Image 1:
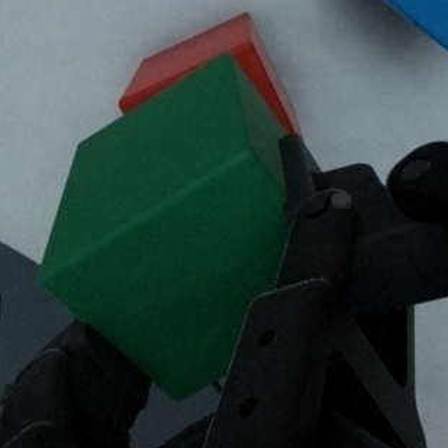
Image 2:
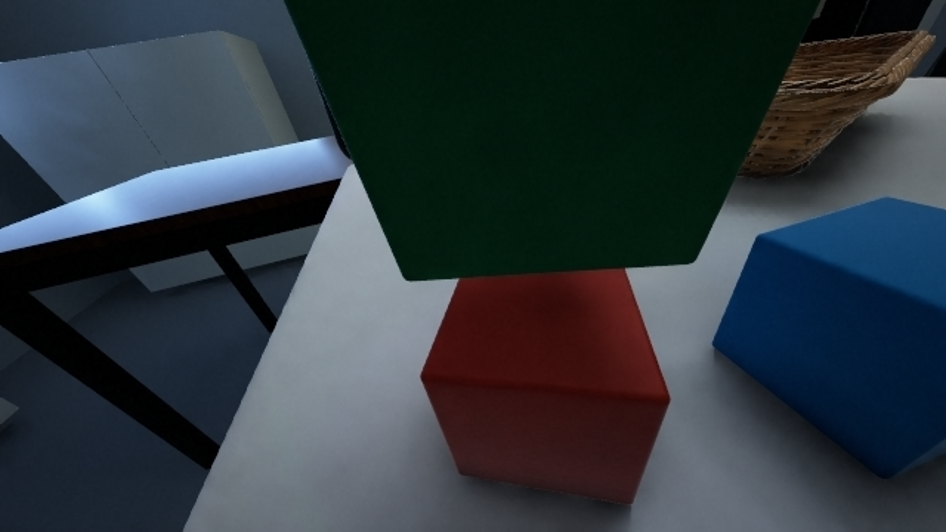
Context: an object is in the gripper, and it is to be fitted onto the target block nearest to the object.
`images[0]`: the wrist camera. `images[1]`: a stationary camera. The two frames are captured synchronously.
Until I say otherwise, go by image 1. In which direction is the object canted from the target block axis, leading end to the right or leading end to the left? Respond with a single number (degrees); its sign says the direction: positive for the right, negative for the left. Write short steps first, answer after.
Leading end at [200, 156]
30 mm back along its center line: [205, 226]
If it were straight, that would be at [192, 214]
The difference has a component of 13.8 px to the right
At about 4.18 px/mm, that's 13.8 / 4.18 = 3.3 mm
Its tail end leans asin(3.3 / 30) = 6° that way, so its leading end points to the left
Answer: -6
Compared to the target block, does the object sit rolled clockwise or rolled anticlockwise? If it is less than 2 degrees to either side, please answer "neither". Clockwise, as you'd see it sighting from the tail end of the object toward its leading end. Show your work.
Across its leading end, its midline runs from [129, 200] to [273, 111]
Matched to the target block, that would run from [123, 193] to [278, 119]
So it's rolled about 7° anticlockwise
Answer: anticlockwise
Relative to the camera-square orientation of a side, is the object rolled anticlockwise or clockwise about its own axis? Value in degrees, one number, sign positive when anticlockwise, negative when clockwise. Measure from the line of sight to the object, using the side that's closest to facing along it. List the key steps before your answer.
Across its leading end, its midline runs from [129, 200] to [273, 111]
Square to the camera, that would run from [112, 164] to [284, 148]
So it's rolled about 31° anticlockwise
Answer: 31
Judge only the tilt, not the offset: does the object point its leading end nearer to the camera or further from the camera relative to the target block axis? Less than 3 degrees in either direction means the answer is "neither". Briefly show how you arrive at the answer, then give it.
If it were straight, the object would be seen about 27° from end-on
It's seen about 34° from end-on
Its tail end leans 34 - 27 = 7° further from the camera, so its leading end points nearer to the camera
Answer: nearer
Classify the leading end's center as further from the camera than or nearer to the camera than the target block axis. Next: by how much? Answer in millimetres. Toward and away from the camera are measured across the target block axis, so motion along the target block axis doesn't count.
nearer, 4.7 mm
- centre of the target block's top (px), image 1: [216, 135]
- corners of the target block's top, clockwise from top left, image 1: [114, 103], [251, 40], [311, 165], [183, 222]
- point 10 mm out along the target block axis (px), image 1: [214, 148]
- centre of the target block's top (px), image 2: [536, 303]
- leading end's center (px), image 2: [529, 203]
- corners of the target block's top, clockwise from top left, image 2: [466, 254], [621, 252], [675, 401], [416, 377]
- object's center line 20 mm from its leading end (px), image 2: [527, 111]
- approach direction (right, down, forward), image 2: [0.15, 0.82, 0.55]
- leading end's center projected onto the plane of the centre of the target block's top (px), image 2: [533, 289]
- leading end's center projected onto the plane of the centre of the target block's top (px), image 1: [205, 121]
